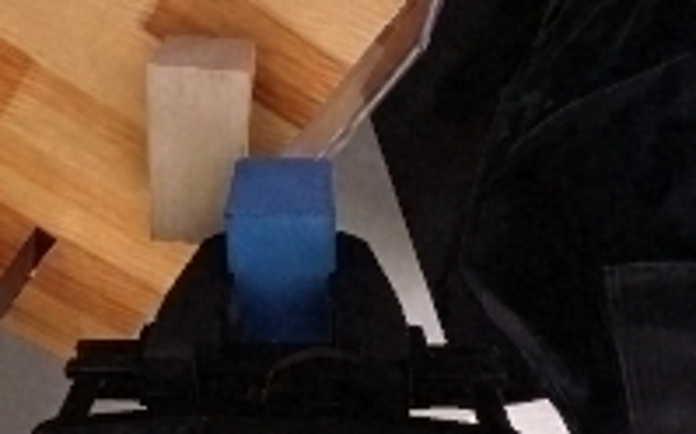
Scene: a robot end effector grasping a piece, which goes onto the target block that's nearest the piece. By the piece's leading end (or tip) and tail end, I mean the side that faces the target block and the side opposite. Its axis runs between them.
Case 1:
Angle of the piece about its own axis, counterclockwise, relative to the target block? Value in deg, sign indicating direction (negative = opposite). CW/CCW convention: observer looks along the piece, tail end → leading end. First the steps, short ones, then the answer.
Across its leading end, its midline runs from [242, 241] to [332, 242]
Matched to the target block, that would run from [241, 237] to [332, 246]
So it's rolled about 6° counterclockwise
Answer: 6

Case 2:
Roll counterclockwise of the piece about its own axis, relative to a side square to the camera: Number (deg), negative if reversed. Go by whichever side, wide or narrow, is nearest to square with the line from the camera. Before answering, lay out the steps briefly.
Across its leading end, its midline runs from [242, 241] to [332, 242]
Square to the camera, that would run from [241, 238] to [332, 244]
So it's rolled about 4° counterclockwise
Answer: 4

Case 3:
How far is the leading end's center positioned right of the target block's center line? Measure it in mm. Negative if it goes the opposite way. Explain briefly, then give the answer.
Leading end at [286, 241], target block at [195, 162]
Gap along the axis ≈ 0.8 mm
Pushed straight on, it lands at [286, 240]
Its miss has a component of 101.7 px right
Scale that way ≈ 3.23 px/mm
Offset = 101.7 / 3.23 = 31.5 mm
Answer: 31.5

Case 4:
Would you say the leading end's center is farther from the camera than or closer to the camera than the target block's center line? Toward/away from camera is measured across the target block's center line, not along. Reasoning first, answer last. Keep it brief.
Leading end at [286, 241], target block at [195, 162]
Gap along the axis ≈ 0.8 mm
Pushed straight on, it lands at [286, 240]
Its miss has a component of 62.6 px farther from the camera
Scale that way ≈ 2.73 px/mm
Offset = 62.6 / 2.73 = 22.9 mm
Answer: farther

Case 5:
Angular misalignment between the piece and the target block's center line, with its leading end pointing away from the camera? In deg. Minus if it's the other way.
0

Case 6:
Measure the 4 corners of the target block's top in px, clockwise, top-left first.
[145, 63], [250, 71], [239, 250], [148, 242]

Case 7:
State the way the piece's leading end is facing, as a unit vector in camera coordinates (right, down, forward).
[0.07, -0.38, 0.92]

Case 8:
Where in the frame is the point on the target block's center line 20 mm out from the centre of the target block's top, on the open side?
[184, 200]
